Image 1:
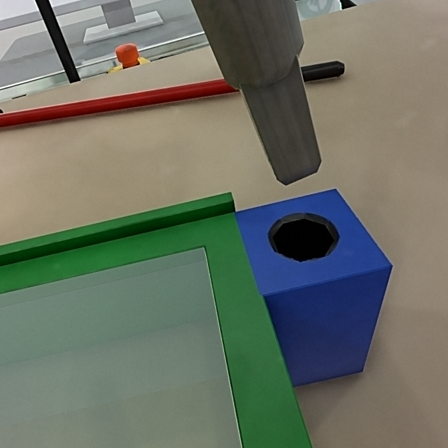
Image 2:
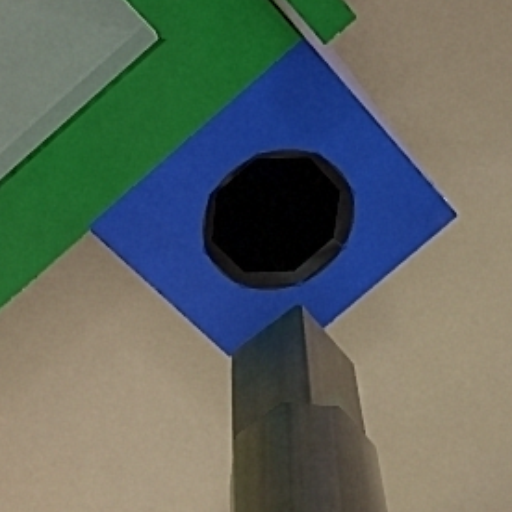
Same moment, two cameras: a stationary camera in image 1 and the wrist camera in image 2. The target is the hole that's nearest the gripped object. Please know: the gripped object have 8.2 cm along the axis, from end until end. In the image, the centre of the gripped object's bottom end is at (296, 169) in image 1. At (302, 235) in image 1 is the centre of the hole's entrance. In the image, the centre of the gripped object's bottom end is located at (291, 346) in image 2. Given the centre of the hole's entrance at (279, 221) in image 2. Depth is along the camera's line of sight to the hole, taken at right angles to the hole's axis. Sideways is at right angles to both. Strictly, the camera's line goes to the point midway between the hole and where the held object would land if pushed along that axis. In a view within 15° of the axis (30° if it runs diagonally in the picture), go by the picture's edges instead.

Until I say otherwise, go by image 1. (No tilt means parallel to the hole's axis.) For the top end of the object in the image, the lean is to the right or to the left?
left
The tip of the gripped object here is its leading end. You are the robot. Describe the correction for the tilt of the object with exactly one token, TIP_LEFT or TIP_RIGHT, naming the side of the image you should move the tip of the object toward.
TIP_LEFT
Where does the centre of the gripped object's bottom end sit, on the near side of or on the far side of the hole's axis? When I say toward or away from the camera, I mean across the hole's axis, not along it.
near side
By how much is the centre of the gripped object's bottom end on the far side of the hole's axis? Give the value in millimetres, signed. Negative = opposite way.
-4.8
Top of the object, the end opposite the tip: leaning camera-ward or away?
Camera-ward
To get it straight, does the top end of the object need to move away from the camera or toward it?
Away
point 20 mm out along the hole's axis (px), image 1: (303, 162)
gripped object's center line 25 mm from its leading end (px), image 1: (252, 34)
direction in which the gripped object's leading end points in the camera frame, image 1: [0.41, 0.58, 0.71]
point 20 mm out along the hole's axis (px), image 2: (338, 324)
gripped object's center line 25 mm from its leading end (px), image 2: (304, 486)
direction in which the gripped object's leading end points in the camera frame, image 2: [-0.09, -0.46, 0.88]
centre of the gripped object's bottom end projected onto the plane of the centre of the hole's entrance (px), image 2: (232, 231)
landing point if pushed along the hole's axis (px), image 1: (296, 250)
